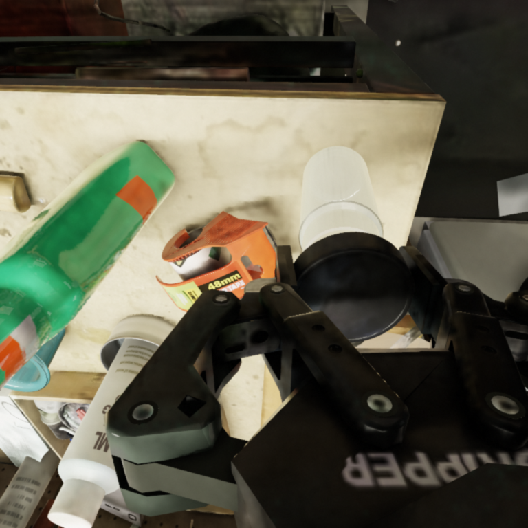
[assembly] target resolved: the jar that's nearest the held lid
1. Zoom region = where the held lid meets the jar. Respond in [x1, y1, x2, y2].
[240, 190, 430, 380]
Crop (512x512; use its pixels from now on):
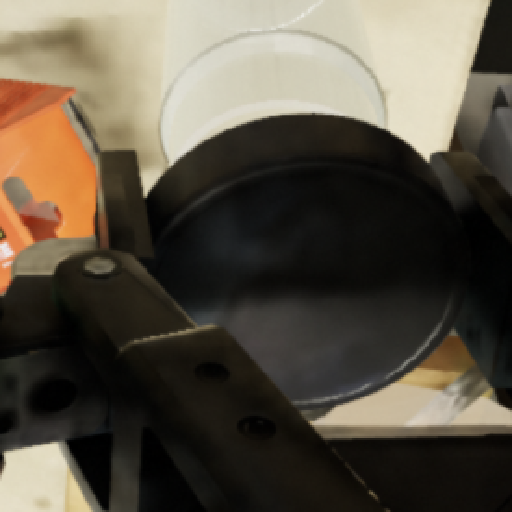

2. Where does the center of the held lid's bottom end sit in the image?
(287, 249)

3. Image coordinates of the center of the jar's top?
(276, 192)

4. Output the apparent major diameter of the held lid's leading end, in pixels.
324 px

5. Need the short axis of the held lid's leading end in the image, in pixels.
248 px

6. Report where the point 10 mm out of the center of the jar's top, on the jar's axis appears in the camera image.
(279, 225)

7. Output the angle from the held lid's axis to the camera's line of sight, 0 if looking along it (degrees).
39°

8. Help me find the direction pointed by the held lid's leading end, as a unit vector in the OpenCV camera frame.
[0.01, -0.57, 0.82]

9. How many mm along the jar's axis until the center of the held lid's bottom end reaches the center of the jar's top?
28.0 mm

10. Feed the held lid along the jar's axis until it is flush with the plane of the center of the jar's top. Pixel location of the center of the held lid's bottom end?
(278, 150)

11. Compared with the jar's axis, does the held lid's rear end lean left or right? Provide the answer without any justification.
right

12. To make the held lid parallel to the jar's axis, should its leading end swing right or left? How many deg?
right, 6°

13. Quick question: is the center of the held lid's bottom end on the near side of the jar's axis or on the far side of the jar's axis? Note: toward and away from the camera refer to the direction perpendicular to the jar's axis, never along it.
near side

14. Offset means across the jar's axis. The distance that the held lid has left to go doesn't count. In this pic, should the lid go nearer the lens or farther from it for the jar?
Farther

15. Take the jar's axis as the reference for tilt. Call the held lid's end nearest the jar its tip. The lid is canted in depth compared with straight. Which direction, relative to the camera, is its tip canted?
Away from the camera

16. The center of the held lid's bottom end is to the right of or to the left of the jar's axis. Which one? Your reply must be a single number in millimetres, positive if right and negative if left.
1.0

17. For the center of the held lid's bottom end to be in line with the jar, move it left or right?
left
